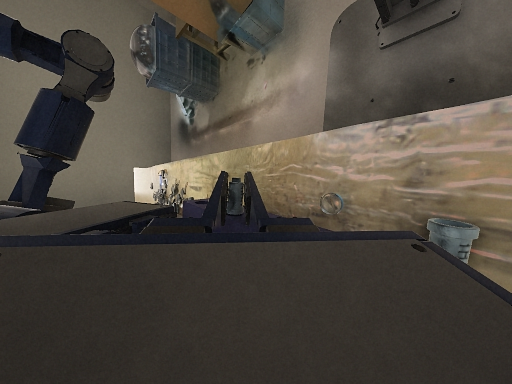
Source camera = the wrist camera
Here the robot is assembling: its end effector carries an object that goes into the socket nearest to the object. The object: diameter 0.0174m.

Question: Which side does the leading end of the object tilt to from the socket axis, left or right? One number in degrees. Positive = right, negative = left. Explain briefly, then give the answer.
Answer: Leading end at (234, 211)
30 mm back along its center line: (236, 181)
If it were straight, that would be at (236, 181)
The difference has a component of 0.1 px right
At about 1.06 px/mm, that's 0.1 / 1.06 = 0.1 mm
Its rear end leans asin(0.1 / 30) = 0° that way
So: 0

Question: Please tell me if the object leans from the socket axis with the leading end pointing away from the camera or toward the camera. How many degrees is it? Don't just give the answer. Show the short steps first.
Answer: If it were straight, the object would be seen about 74° from end-on
It's seen about 73° from end-on
Its rear end leans 74 - 73 = 1° toward the camera, so its leading end points away from the camera
So: Away, 1°
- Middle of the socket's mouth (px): (234, 213)
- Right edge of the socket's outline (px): (243, 213)
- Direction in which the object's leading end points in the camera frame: [-0.08, 0.98, 0.18]
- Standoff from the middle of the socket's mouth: 2.7 mm
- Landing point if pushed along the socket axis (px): (234, 214)
